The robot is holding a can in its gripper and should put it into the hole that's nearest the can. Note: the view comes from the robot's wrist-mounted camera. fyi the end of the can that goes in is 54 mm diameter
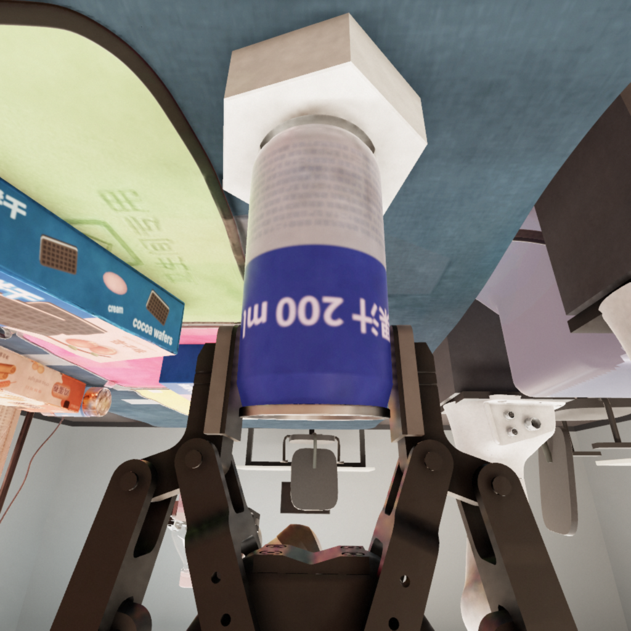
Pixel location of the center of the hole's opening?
(317, 169)
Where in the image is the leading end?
(316, 165)
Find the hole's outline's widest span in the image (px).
122
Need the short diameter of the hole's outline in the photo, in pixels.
95
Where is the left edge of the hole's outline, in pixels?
(256, 168)
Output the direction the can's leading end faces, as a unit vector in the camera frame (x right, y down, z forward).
[0.01, -0.95, 0.30]
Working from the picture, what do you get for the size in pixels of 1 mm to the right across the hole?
2.2
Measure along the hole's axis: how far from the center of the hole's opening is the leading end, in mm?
5.8 mm
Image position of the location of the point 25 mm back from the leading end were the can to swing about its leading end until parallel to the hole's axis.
(315, 212)
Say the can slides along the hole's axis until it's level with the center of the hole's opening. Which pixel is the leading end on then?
(316, 156)
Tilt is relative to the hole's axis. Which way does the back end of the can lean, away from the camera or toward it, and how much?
Away from the camera, 7 degrees.
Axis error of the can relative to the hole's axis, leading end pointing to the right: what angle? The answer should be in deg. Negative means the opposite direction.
0
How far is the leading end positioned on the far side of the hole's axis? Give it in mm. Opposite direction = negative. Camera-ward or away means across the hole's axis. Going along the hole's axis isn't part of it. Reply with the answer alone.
-7.4
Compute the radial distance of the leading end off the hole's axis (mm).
7.4
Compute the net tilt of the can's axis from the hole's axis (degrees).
7
